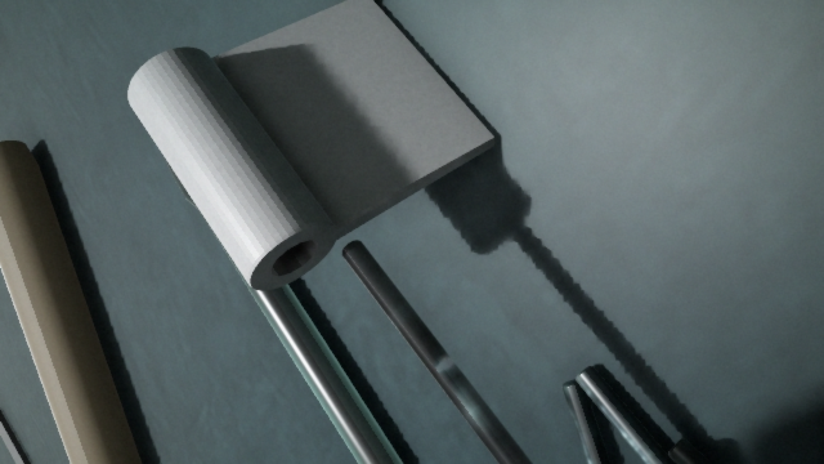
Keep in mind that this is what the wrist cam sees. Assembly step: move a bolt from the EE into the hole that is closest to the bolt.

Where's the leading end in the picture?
x=349, y=246

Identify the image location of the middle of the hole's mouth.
x=295, y=258

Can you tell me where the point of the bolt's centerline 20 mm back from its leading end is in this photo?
x=416, y=333

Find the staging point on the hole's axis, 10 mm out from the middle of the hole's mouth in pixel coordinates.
x=325, y=302

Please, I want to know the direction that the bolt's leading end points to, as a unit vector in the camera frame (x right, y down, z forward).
[-0.59, -0.73, 0.33]

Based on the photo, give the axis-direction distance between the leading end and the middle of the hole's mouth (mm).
3.3 mm

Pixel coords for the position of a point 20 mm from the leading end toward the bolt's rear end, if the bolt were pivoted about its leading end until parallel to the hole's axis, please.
x=414, y=334

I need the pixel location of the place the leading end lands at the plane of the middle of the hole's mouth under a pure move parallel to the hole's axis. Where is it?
x=340, y=232

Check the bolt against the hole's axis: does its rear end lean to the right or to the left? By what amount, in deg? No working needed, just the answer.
Right, 1°

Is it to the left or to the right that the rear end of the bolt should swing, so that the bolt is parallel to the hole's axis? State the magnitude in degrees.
Left, 1°

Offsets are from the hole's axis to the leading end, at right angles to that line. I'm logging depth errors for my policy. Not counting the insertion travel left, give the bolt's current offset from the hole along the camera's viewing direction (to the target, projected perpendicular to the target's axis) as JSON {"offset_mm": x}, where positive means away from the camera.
{"offset_mm": 2.4}

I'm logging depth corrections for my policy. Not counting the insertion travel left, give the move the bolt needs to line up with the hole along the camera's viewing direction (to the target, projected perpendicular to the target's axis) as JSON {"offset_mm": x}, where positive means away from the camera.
{"offset_mm": -2.4}
